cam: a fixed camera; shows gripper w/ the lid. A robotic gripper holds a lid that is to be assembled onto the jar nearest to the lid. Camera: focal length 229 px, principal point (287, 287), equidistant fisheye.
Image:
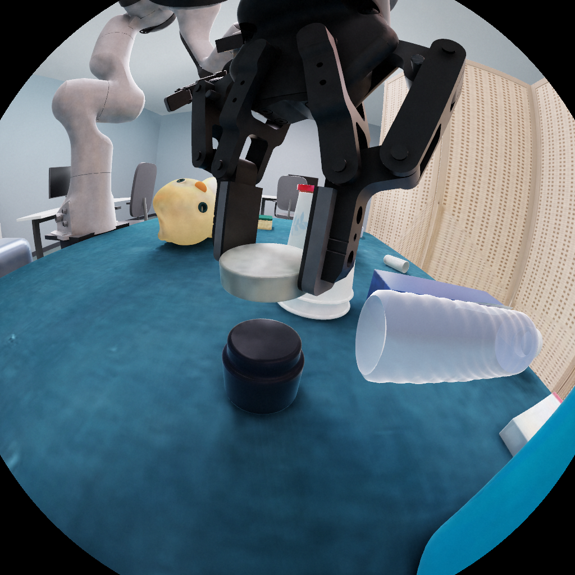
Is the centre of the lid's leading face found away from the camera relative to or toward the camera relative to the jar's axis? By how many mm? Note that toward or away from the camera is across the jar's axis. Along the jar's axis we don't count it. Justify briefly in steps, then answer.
Leading end at (267, 279), jar at (264, 337)
Gap along the axis ≈ 26.0 mm
Pushed straight on, it lands at (262, 328)
Its miss has a component of 8.0 px away from the camera
Scale that way ≈ 1.23 px/mm
Offset = 8.0 / 1.23 = 6.5 mm
Final answer: 6.5 mm away
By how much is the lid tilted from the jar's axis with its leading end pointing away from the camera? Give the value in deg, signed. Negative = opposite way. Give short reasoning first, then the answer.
Leading end at (267, 279)
10 mm back along its center line: (267, 257)
If it were straight, that would be at (269, 256)
The difference has a component of 0.5 px toward the camera
At about 0.69 px/mm, that's 0.5 / 0.69 = 0.7 mm
Its rear end leans asin(0.7 / 10) = 4° that way, so its leading end points away from the camera
Final answer: 4
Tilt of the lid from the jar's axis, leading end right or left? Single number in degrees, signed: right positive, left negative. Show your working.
Leading end at (267, 279)
10 mm back along its center line: (267, 257)
If it were straight, that would be at (269, 256)
The difference has a component of 1.6 px left
At about 2.41 px/mm, that's 1.6 / 2.41 = 0.7 mm
Its rear end leans asin(0.7 / 10) = 4° that way, so its leading end points right
Final answer: 4
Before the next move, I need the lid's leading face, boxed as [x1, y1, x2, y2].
[220, 261, 313, 303]
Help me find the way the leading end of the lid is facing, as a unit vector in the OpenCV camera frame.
[-0.06, 0.88, 0.47]
